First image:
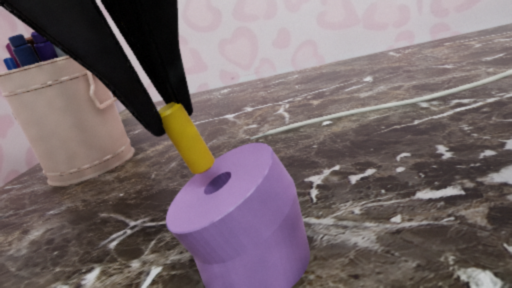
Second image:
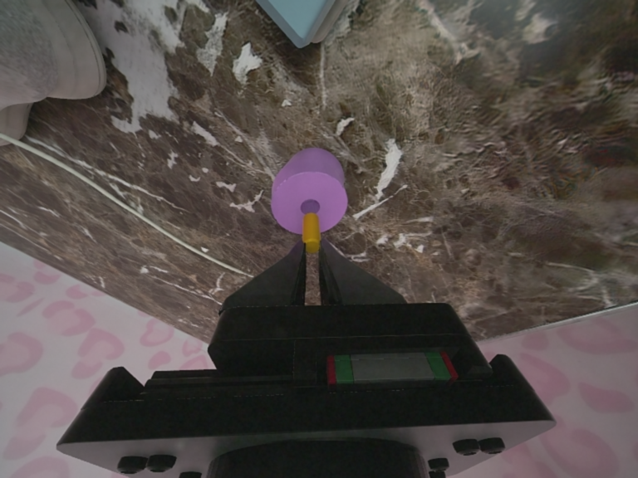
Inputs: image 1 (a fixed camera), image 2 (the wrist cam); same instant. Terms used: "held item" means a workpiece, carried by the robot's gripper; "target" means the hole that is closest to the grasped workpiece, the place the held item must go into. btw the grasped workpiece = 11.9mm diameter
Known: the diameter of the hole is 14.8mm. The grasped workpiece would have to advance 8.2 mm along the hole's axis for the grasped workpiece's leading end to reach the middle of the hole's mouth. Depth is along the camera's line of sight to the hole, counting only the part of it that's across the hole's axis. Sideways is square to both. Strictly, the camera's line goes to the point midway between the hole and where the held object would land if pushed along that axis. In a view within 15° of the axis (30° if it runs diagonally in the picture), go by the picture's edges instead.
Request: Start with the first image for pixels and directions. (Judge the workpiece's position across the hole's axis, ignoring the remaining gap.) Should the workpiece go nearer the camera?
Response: Yes
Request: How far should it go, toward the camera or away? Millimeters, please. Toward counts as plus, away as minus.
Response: +4.2 mm
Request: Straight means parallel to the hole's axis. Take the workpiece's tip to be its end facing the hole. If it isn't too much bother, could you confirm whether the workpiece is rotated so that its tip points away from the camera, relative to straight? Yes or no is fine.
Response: Yes
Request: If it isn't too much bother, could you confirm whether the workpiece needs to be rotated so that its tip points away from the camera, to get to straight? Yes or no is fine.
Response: No
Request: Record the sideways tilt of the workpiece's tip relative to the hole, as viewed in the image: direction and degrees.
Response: Left, 6°
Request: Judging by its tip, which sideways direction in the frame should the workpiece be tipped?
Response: Right
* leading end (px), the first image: [204, 167]
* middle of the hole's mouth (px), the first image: [217, 182]
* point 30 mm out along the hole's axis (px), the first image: [176, 130]
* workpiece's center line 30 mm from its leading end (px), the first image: [169, 111]
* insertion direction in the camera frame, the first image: [0.53, 0.77, 0.36]
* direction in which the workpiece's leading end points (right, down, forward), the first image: [0.42, 0.80, 0.42]
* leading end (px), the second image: [310, 218]
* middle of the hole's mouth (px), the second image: [310, 207]
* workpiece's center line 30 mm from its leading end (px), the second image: [311, 245]
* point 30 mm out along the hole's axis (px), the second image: [314, 235]
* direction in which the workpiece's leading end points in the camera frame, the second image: [-0.05, -0.63, 0.78]
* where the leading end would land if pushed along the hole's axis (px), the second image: [309, 212]
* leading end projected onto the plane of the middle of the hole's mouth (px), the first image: [214, 180]
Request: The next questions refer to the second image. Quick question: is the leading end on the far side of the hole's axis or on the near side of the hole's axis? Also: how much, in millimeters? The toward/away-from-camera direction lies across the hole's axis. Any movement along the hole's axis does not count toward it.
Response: far side, 4.2 mm
